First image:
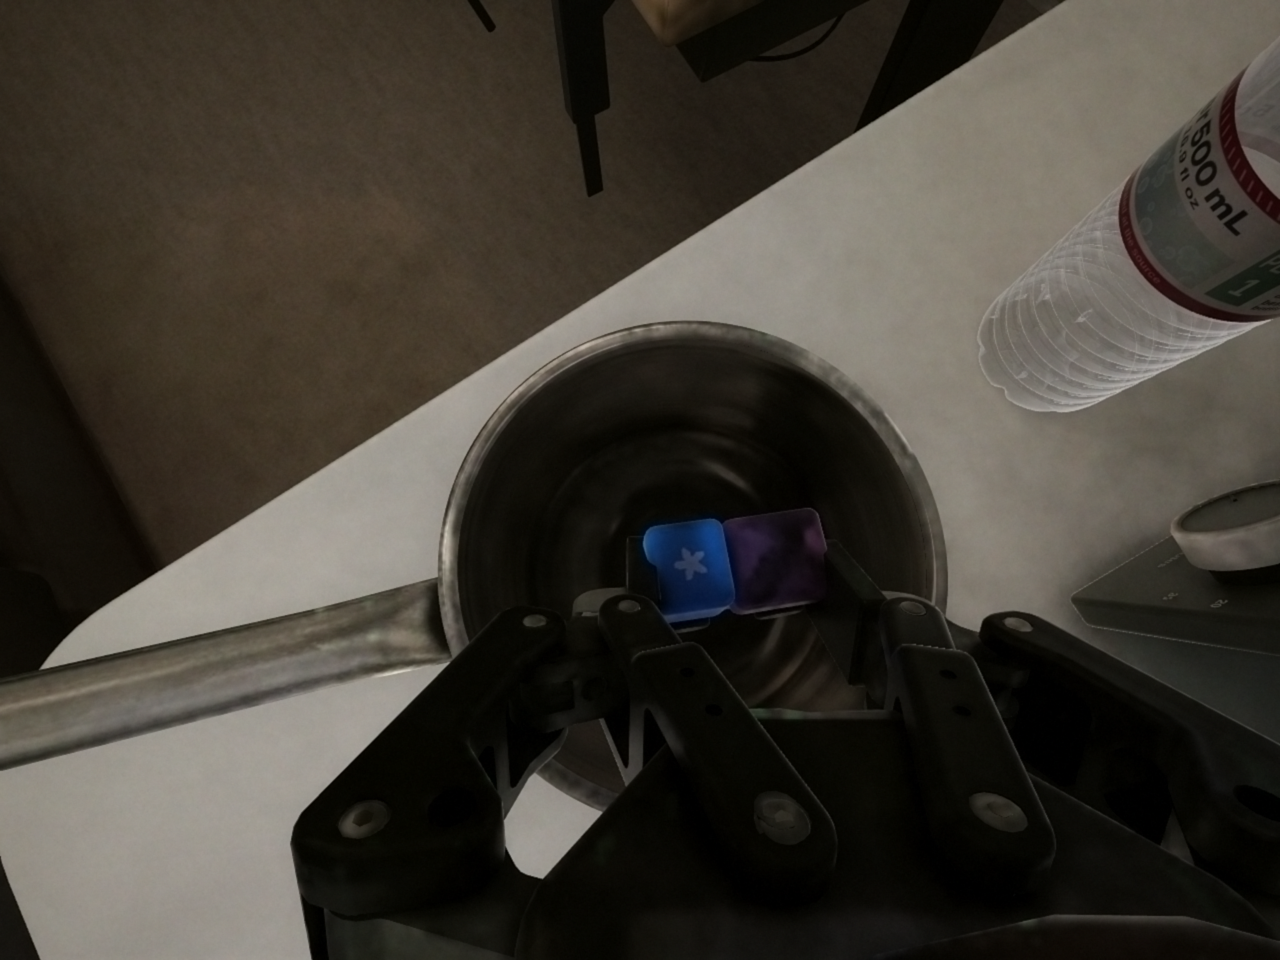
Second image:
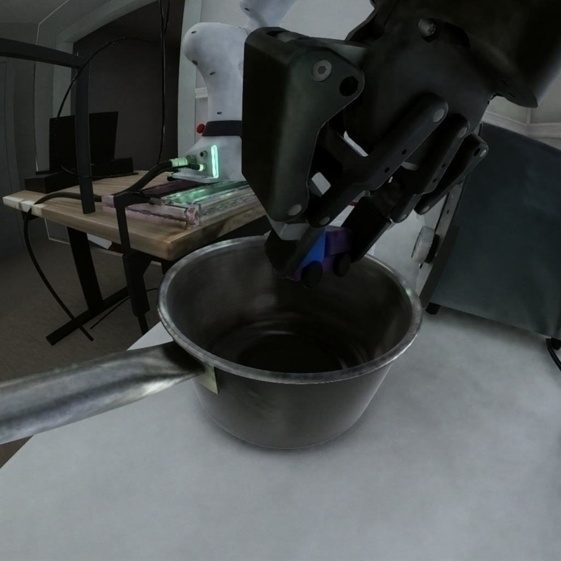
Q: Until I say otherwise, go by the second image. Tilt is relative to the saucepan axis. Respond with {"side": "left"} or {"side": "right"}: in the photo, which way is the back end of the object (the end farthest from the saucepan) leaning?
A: {"side": "left"}
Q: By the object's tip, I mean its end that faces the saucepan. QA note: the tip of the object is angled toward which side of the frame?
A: Right
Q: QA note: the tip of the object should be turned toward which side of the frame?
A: Left
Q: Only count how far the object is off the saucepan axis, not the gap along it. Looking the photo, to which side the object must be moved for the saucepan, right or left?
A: Left
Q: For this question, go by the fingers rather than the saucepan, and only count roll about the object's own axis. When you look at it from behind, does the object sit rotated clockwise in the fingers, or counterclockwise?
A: counterclockwise
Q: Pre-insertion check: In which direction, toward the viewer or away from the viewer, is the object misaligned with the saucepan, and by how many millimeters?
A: Toward the viewer, 1 mm
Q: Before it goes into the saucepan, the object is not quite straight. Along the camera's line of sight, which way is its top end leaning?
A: Away from the camera
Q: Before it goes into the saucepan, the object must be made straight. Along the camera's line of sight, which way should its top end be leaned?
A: Toward the camera
